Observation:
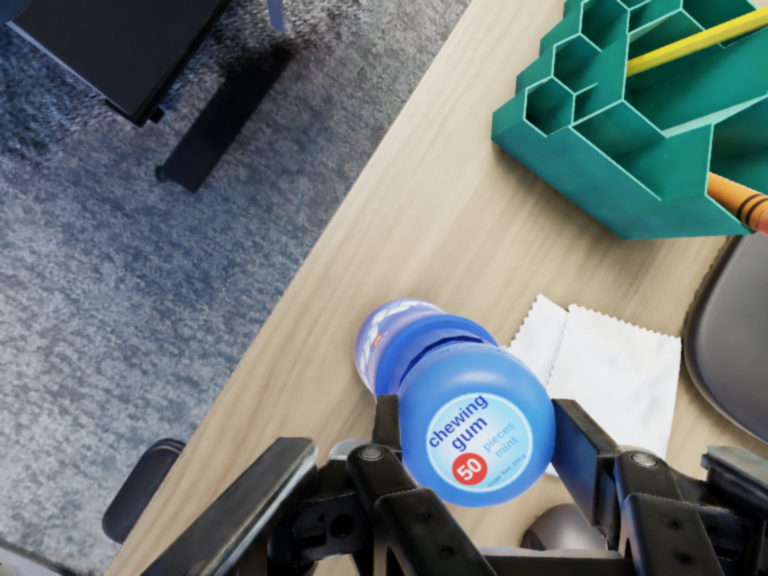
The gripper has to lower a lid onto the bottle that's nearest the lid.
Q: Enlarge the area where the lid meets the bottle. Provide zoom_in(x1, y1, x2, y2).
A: zoom_in(350, 250, 620, 520)
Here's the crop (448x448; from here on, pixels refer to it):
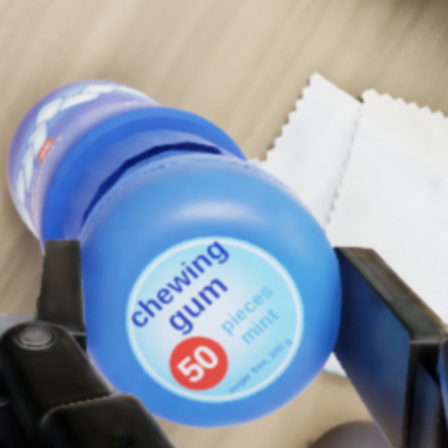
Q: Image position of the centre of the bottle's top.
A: [182, 244]
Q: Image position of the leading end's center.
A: [198, 275]
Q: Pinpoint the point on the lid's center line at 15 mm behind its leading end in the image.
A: [208, 307]
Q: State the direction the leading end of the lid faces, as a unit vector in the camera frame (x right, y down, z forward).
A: [0.04, -0.16, 0.99]
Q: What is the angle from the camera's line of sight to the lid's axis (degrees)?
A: 25
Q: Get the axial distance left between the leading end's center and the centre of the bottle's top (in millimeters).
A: 6.6
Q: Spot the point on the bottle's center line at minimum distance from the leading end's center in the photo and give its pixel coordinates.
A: [192, 254]
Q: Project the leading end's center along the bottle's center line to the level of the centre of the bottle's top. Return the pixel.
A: [188, 265]
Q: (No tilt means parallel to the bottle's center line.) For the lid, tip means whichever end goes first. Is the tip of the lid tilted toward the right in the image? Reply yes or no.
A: yes
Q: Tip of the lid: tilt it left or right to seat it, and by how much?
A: Left by 12°
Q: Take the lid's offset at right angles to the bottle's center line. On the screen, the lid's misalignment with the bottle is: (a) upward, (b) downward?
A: (b) downward
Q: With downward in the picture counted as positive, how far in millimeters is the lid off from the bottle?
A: +4.7 mm
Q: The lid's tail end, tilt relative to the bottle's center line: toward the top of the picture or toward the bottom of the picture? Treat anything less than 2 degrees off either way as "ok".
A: Down
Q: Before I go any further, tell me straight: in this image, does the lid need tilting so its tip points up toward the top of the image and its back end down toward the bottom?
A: No
